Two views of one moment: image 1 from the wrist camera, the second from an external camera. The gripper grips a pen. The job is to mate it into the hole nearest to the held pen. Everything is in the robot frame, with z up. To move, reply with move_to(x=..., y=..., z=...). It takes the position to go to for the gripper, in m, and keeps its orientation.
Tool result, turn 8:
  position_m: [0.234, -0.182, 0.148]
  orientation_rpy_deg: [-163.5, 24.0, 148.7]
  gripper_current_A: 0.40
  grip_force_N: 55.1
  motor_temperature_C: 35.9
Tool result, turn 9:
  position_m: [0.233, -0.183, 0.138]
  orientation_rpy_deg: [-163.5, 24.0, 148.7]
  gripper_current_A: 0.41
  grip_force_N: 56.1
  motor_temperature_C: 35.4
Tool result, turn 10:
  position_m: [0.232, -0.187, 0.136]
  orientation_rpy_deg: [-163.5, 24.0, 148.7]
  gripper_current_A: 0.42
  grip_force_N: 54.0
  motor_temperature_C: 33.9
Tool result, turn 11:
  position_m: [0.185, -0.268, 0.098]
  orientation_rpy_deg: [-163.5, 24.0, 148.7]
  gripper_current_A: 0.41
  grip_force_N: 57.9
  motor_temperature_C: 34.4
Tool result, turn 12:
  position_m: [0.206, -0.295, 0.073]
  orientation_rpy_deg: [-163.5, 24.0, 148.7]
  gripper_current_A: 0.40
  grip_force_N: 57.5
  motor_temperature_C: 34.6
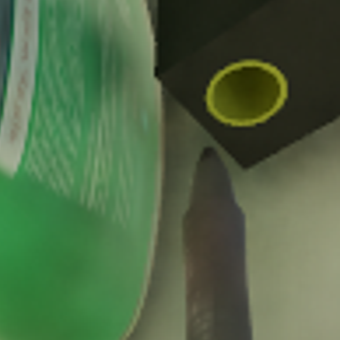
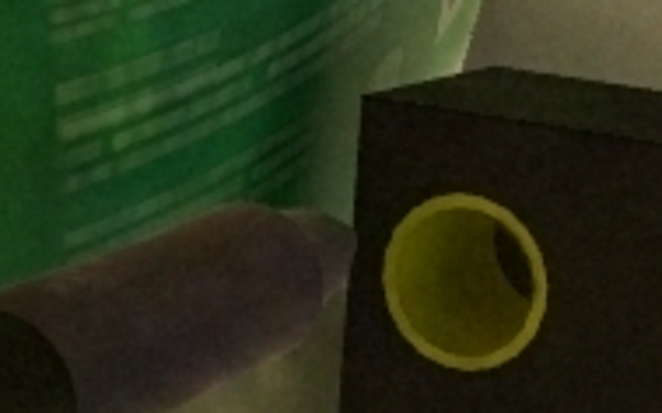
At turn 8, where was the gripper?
[0.234, -0.182, 0.148]
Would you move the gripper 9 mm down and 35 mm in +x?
move_to(x=0.241, y=-0.295, z=0.064)
